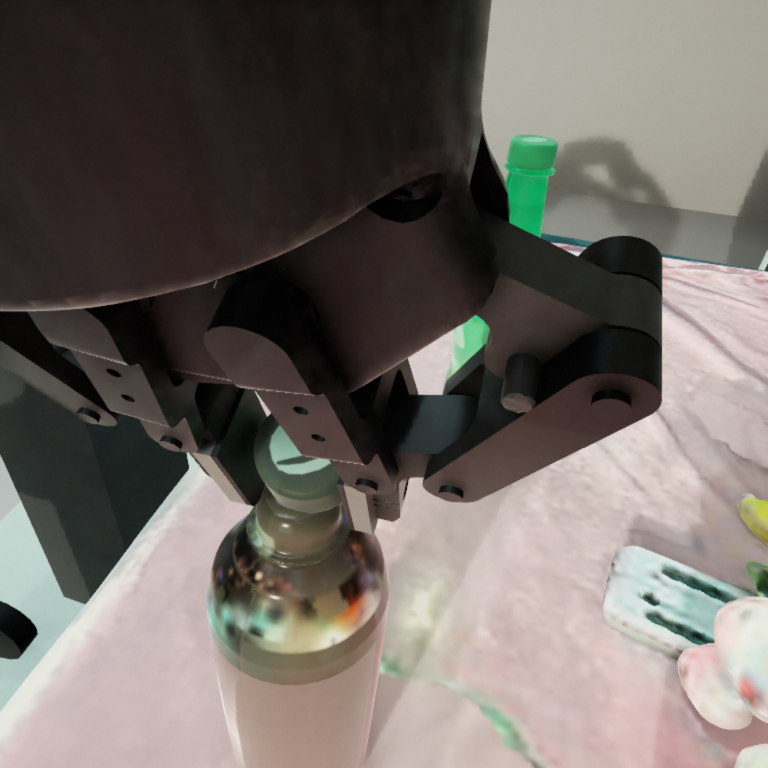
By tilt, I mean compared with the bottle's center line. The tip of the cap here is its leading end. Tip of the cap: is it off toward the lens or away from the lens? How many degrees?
Away from the lens, 25°
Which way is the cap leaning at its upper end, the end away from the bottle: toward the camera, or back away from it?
Toward the camera
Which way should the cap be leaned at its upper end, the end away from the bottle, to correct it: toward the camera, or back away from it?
Back away from it
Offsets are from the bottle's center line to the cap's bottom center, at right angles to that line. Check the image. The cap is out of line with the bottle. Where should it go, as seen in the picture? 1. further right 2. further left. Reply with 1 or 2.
2
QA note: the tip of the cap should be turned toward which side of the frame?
Left
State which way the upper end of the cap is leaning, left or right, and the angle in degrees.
Left, 10 degrees
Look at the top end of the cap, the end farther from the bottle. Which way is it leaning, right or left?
Left
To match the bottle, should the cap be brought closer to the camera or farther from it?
Farther
